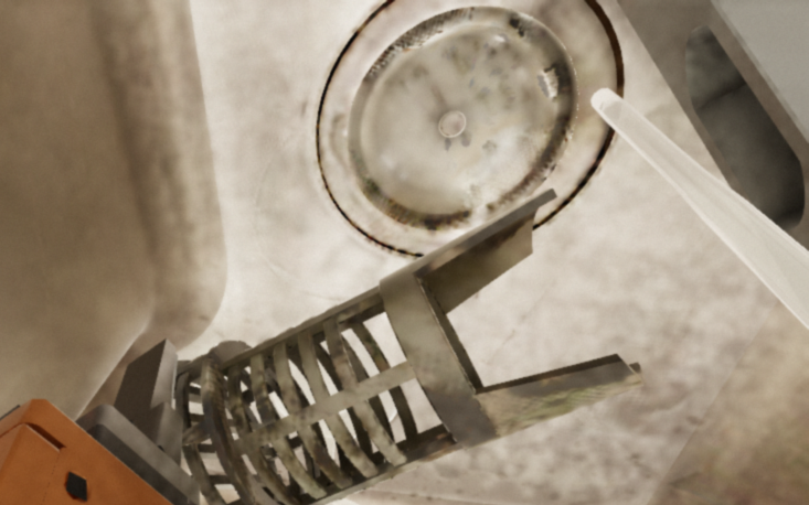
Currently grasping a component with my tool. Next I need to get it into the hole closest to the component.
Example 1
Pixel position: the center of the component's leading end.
(599, 282)

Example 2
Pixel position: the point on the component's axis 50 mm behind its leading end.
(408, 369)

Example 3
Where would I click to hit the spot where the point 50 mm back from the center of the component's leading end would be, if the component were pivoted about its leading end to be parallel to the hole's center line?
(406, 354)

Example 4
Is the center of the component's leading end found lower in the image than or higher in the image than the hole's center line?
Lower

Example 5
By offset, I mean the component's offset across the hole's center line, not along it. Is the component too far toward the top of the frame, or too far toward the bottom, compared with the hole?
Too far toward the bottom

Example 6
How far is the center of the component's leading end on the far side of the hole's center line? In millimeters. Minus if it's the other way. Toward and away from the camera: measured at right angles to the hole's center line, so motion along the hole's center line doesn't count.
-20

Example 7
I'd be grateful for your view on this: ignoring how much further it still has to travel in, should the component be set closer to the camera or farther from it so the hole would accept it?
farther

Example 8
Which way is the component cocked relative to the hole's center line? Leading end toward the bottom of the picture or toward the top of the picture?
Up

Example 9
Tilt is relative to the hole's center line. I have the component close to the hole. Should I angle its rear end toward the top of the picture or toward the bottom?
Top

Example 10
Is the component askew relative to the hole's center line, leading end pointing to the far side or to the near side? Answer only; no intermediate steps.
Far side
